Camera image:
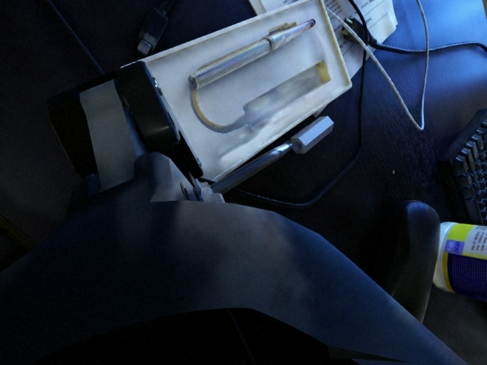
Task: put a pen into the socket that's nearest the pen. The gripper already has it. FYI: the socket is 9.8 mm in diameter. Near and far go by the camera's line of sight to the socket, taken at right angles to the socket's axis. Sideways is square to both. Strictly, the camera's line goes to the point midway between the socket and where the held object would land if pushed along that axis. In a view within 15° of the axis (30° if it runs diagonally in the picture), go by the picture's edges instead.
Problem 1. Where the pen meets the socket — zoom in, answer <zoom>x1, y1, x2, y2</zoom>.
<zoom>230, 110, 330, 210</zoom>
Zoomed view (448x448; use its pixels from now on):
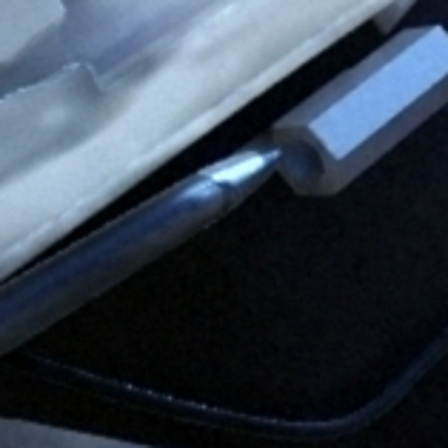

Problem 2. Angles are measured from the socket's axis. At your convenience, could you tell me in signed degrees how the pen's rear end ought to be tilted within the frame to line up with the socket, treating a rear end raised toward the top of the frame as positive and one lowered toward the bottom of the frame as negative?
-4.1°

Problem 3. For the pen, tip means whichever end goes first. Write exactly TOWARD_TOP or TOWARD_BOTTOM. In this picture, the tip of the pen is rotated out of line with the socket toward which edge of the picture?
TOWARD_BOTTOM

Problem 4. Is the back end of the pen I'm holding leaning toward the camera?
Yes.

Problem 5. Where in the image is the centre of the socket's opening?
[303, 161]

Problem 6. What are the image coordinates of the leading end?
[273, 155]

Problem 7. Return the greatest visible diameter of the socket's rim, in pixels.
51 px

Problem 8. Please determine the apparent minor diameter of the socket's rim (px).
35 px

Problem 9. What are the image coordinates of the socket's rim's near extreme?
[317, 151]

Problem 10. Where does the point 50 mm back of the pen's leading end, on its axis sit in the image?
[100, 260]

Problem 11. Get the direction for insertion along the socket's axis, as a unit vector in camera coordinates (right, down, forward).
[0.70, -0.54, 0.47]

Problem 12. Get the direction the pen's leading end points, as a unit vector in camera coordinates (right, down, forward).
[0.68, -0.43, 0.60]

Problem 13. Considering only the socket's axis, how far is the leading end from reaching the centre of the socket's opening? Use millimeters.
5 mm
